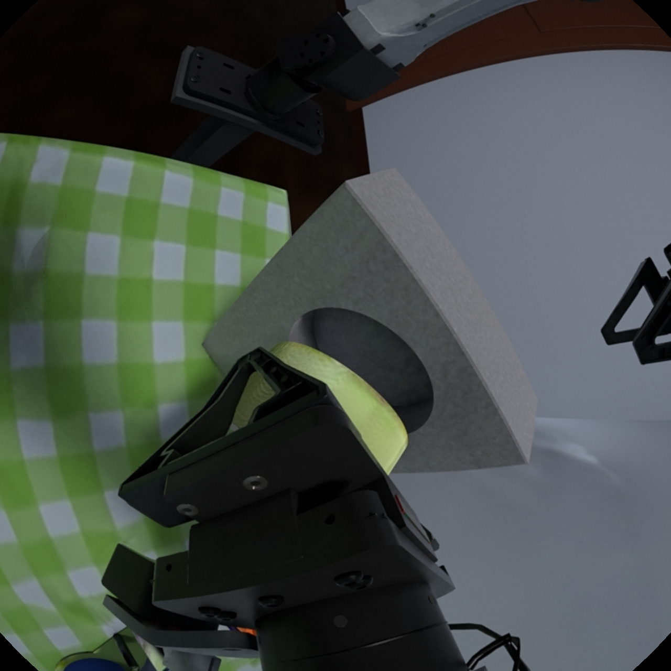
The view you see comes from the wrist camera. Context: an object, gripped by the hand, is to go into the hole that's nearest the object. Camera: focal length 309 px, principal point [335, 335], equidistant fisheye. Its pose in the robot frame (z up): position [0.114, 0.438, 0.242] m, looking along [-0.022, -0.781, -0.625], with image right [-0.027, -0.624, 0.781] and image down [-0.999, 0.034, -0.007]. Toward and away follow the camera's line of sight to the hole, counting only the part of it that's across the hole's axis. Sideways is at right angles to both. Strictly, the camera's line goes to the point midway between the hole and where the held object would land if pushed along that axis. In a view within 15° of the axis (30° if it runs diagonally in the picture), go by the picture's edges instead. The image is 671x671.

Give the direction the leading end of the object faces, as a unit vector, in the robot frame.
[0.63, -0.76, 0.16]
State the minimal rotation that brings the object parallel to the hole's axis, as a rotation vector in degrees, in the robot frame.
[8, 5, -9]
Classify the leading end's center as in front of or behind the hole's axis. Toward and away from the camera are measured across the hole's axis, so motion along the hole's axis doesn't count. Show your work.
Leading end at [335, 402], hole at [354, 380]
Gap along the axis ≈ 14.7 mm
Pushed straight in, it lands at [349, 383]
Its miss has a component of 5.5 px away from the viewer
Scale that way ≈ 1.14 px/mm
Offset = 5.5 / 1.14 = 4.8 mm
Answer: behind
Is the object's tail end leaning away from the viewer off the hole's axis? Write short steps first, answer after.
If it were straight, the object would be seen about 58° from end-on
It's seen about 71° from end-on
Its tail end leans 71 - 58 = 13° away from the viewer, so its leading end points toward the viewer
Answer: yes
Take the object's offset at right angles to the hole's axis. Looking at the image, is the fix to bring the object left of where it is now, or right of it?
The fix is to bring it right.
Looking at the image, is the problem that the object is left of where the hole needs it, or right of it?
It's left of it.
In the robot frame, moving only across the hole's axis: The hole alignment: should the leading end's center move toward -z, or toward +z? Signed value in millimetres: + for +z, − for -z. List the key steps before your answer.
Move to the right ≈ 0.8 mm, along [-0.62, -0.37, 0.70]
Move away from the viewer ≈ -4.8 mm, along [-0.60, -0.36, -0.72]
z: 0.8 × 0.7 + -4.8 × -0.72 = 4.0 mm
Answer: 4.0
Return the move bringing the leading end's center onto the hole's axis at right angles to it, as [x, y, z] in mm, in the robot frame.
[2.4, 1.4, 4.0]
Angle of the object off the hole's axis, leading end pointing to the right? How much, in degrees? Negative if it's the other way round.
0
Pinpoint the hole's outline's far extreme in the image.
[329, 412]
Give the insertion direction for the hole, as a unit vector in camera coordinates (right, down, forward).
[0.52, -0.54, 0.66]
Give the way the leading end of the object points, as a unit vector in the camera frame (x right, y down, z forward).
[0.58, -0.66, 0.48]
